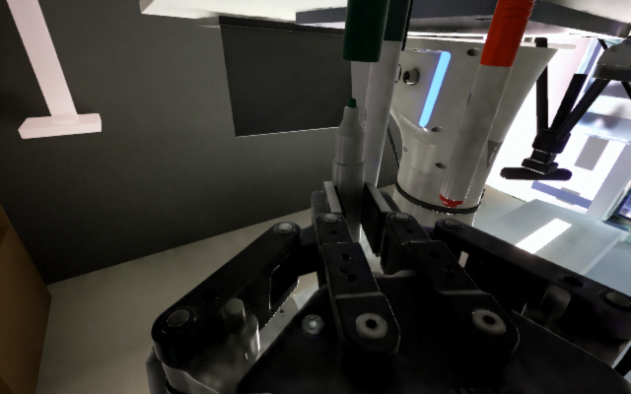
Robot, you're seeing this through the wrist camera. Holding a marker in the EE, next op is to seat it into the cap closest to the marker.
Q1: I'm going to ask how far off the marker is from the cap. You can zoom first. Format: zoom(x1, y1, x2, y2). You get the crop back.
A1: zoom(300, 40, 420, 160)
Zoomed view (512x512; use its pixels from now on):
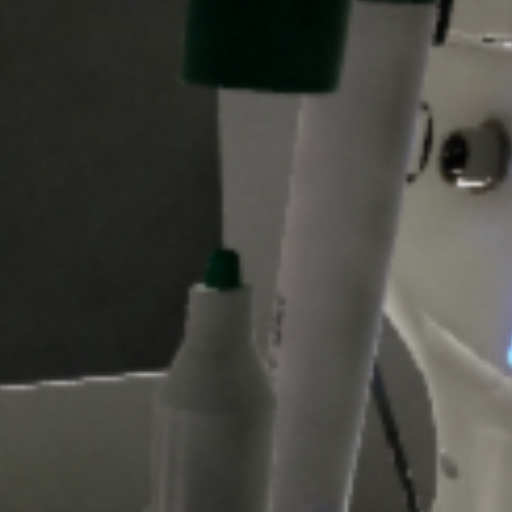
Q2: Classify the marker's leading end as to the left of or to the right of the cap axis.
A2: left
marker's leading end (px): [224, 248]
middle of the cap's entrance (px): [258, 86]
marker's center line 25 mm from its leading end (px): [213, 473]
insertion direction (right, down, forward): [0.05, -0.88, -0.48]
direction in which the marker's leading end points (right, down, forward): [-0.01, -0.89, -0.46]
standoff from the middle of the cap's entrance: 16.0 mm
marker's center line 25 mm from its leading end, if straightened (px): [200, 471]
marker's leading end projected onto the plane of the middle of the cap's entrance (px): [242, 83]
